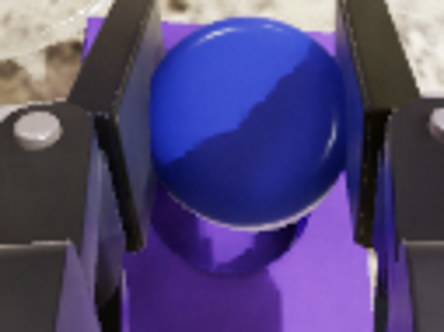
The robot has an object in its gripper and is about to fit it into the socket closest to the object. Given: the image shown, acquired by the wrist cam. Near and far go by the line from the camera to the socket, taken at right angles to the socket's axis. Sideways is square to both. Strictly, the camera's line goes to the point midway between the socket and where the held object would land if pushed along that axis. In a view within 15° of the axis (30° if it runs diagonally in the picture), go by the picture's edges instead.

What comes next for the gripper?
Tilt the object's rear end 6 degrees right and 16 degrees to the far side, pivoting on its bottom. Move the object 3 mm to the near side. Then guide it straight in.

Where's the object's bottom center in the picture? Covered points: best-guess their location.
(252, 136)

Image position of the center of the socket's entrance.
(228, 188)

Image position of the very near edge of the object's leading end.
(217, 224)

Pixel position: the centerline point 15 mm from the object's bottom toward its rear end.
(247, 119)

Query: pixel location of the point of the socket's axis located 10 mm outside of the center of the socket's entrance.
(235, 172)

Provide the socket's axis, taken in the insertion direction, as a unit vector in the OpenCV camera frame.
[-0.19, 0.49, 0.85]

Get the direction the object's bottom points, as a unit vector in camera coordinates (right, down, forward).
[0.01, 0.30, 0.96]

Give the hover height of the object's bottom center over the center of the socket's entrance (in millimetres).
21

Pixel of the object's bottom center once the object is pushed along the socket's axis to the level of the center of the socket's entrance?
(235, 175)
